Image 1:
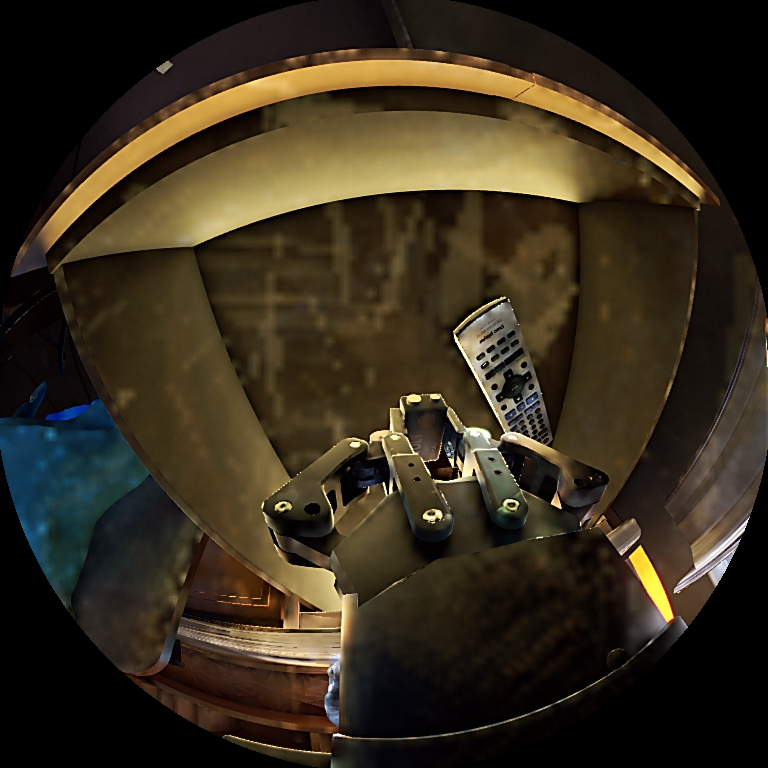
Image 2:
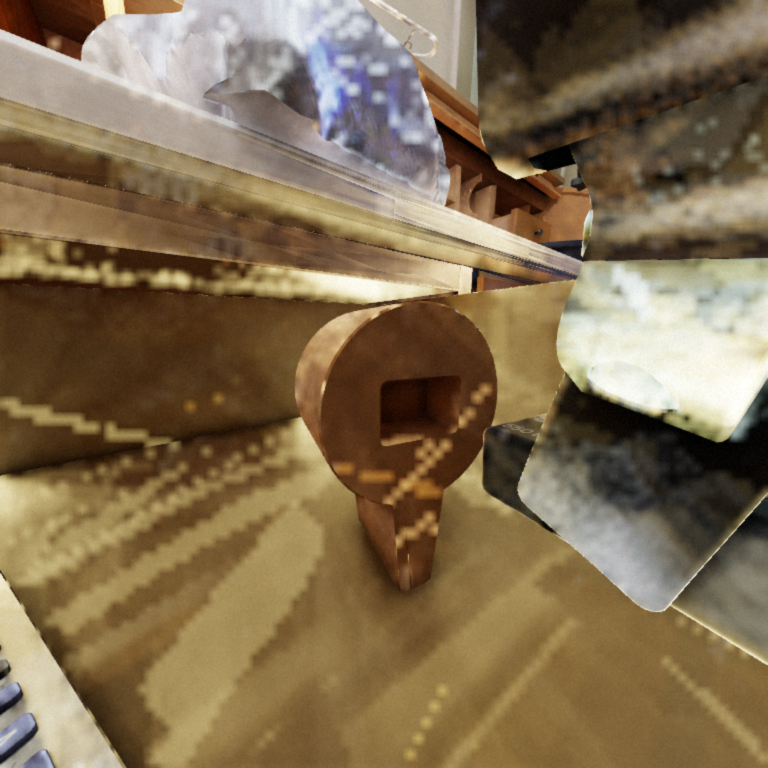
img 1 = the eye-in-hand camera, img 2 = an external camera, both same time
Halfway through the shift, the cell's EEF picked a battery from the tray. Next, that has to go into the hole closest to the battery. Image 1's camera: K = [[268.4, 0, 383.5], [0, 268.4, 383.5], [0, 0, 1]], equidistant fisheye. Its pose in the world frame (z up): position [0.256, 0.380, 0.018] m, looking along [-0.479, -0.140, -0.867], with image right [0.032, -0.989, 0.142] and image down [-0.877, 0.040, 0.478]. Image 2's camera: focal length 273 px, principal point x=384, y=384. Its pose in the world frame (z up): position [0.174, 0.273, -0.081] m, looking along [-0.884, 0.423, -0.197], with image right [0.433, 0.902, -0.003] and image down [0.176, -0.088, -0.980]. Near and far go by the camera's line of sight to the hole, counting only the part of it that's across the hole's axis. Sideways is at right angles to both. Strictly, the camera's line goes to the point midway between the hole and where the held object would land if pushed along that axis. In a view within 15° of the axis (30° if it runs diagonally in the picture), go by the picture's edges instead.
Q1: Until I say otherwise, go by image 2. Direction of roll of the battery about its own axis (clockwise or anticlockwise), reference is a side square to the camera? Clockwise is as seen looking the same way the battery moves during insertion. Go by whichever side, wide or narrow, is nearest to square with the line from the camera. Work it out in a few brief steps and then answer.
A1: Across its leading end, its midline runs from x=513, y=478 to x=516, y=418
Square to the camera, that would run from x=504, y=478 to x=525, y=419
So it's rolled about 26° anticlockwise
So: anticlockwise

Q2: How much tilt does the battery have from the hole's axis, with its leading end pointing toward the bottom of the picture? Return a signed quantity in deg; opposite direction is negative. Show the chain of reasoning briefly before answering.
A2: Leading end at x=514, y=448
30 mm back along its center line: x=670, y=508
If it were straight, that would be at x=667, y=517
The difference has a component of 8.9 px toward the top of the picture
At about 5.91 px/mm, that's 8.9 / 5.91 = 1.5 mm
Its rear end leans asin(1.5 / 30) = 3° that way, so its leading end points toward the bottom of the picture
So: 3

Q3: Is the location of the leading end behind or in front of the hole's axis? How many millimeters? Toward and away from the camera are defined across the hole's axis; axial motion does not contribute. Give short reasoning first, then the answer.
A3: Image 2: leading end at x=514, y=448, hole at x=422, y=409
Image 1: leading end at x=417, y=454, hole at x=439, y=477
Let g be the gap along the axis, d the offset away from image 2's camera, and s the offset downward in image 2
s ≈ -0.6 mm
In image 2 it looks 26.3 mm out along the axis: 0.61 g + 0.8 d = 26.3
In image 1 it looks -18.8 mm across the axis (right is positive): -1.0 d = -18.8
Solving: g = 18.5 mm, d = 18.8 mm
So: 18.8 mm behind

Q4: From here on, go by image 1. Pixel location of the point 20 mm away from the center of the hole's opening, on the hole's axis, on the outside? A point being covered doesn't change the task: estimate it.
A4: x=444, y=458

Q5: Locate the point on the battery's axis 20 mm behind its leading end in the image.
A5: x=420, y=433

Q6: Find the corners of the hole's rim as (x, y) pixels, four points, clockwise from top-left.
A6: x=418, y=470, x=453, y=466, x=461, y=484, x=424, y=489

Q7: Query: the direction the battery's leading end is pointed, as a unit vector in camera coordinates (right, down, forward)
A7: [-0.01, 0.85, 0.52]

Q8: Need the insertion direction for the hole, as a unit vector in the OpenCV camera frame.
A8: [-0.03, 0.88, 0.48]

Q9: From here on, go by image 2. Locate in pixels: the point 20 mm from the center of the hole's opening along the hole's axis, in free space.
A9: x=471, y=431

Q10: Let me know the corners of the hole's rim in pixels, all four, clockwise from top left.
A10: x=380, y=381, x=461, y=374, x=458, y=432, x=380, y=447

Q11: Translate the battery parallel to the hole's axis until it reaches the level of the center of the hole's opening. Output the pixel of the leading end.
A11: x=466, y=426

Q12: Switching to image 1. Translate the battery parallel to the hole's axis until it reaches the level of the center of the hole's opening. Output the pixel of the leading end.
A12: x=414, y=472

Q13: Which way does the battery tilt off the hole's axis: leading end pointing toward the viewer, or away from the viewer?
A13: away

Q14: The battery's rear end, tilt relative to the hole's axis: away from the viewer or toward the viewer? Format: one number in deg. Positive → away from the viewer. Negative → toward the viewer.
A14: -3

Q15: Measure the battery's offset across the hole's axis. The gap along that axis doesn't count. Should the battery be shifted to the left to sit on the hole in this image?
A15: No

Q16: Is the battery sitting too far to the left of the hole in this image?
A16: Yes
